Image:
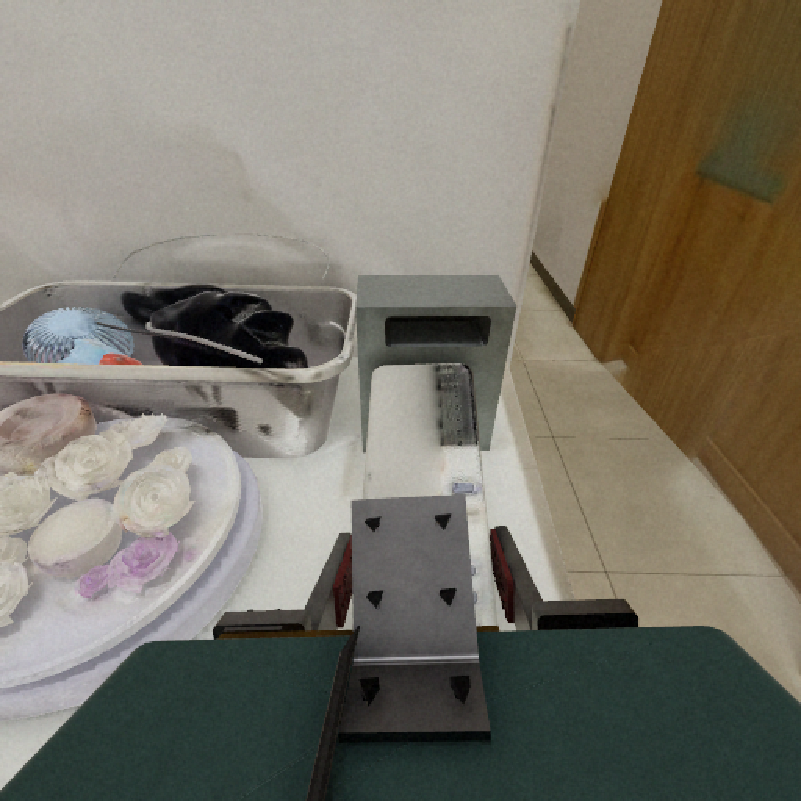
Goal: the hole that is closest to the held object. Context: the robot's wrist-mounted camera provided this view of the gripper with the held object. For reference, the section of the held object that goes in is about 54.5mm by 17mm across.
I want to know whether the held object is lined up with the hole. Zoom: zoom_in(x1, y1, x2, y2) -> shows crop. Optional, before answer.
zoom_in(270, 240, 560, 530)
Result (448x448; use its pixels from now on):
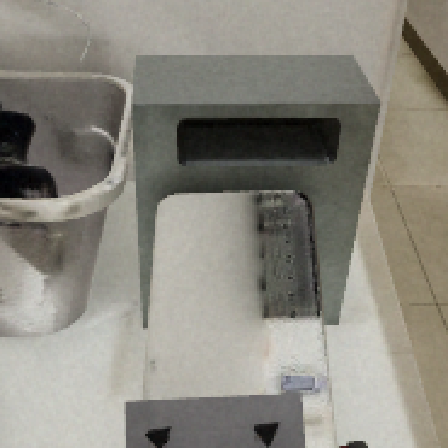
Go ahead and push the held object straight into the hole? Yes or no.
No. Swing the held object's tail end 7 deg right and 20 deg closer to the camera, pivoting on its leading end. Turn it 6 deg clockwise, as seen from its tail end. Shift the held object 12 mm right and 19 mm closer to the camera. Then slide it straight in.
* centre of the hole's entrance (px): (258, 142)
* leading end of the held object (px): (234, 202)
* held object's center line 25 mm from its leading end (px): (235, 262)
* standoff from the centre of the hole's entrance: 5 mm
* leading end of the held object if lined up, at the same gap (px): (260, 149)
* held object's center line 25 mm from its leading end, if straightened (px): (240, 244)
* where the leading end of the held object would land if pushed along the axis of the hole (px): (233, 194)
